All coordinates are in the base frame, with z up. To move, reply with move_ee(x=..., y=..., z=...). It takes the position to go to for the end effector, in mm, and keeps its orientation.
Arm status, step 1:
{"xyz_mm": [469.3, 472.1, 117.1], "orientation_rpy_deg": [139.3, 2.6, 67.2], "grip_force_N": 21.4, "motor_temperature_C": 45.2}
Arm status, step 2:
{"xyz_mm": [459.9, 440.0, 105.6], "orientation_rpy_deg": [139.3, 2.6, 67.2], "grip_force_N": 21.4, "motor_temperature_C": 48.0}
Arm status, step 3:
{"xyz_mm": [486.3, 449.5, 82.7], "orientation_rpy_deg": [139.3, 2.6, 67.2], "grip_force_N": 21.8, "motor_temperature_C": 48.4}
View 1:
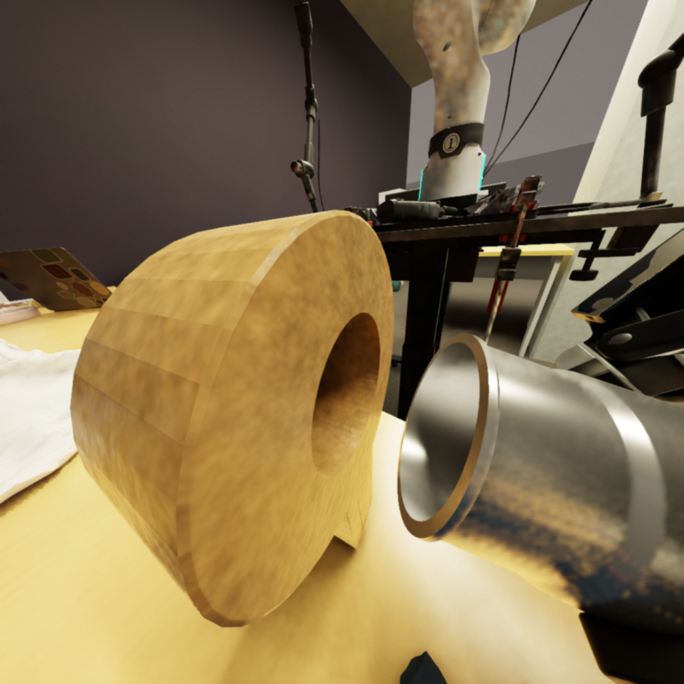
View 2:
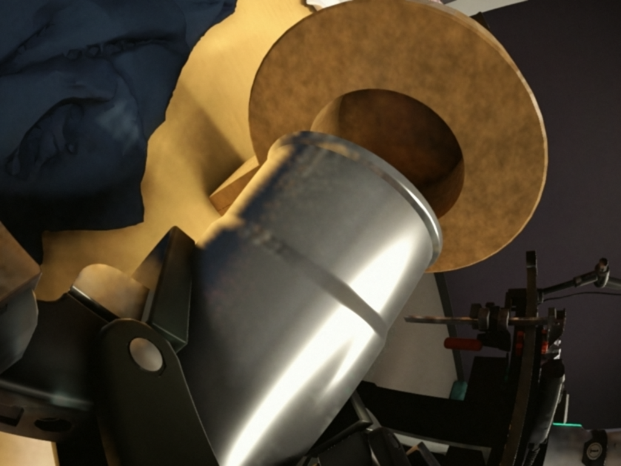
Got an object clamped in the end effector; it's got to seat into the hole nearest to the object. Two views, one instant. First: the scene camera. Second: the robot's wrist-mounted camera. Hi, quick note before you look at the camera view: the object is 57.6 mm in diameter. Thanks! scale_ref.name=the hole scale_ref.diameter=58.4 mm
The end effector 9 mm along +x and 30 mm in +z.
move_ee(x=495.3, y=449.5, z=112.7)
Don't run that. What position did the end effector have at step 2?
[459.9, 440.0, 105.6]
